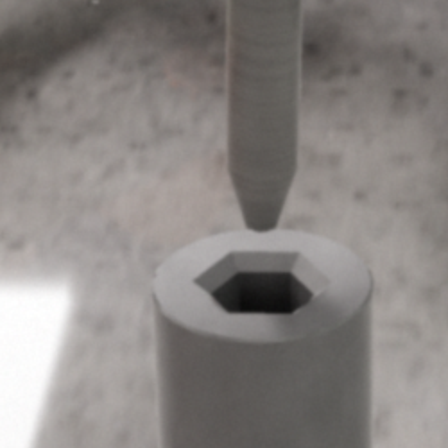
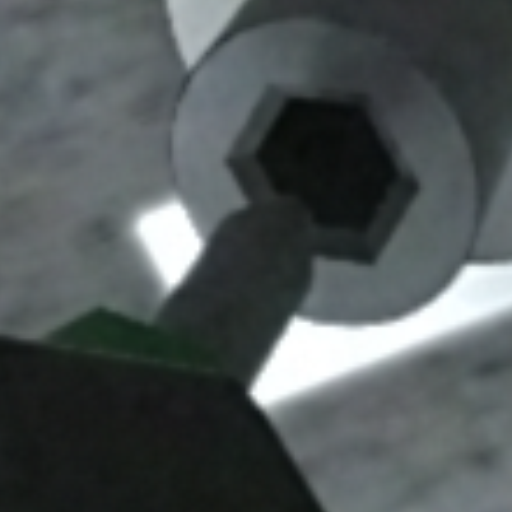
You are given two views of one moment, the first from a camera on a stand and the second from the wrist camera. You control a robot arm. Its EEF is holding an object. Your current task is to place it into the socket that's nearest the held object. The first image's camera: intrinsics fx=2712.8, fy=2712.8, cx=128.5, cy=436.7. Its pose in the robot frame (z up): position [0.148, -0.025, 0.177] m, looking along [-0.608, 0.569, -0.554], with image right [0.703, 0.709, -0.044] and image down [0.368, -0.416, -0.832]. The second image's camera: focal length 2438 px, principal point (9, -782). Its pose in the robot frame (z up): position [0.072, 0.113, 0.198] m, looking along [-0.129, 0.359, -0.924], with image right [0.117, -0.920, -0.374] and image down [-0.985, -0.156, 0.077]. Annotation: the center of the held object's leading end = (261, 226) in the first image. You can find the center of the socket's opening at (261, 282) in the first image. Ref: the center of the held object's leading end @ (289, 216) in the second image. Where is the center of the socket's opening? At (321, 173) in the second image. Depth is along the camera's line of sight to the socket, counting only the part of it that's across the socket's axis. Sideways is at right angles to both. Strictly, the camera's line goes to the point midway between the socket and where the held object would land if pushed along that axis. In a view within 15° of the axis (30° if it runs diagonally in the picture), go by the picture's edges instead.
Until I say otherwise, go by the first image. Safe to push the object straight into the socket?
Yes. It's lined up and straight, so slide it straight in.
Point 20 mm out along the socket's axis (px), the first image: (257, 99)
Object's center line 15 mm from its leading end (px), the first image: (263, 89)
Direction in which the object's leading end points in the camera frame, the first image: [0.01, 0.82, 0.58]
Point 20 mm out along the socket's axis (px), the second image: (237, 317)
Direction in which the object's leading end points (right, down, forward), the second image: [0.37, -0.04, 0.93]
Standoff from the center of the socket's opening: 0.59 cm
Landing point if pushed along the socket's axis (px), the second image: (312, 177)
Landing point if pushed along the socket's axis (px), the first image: (262, 278)
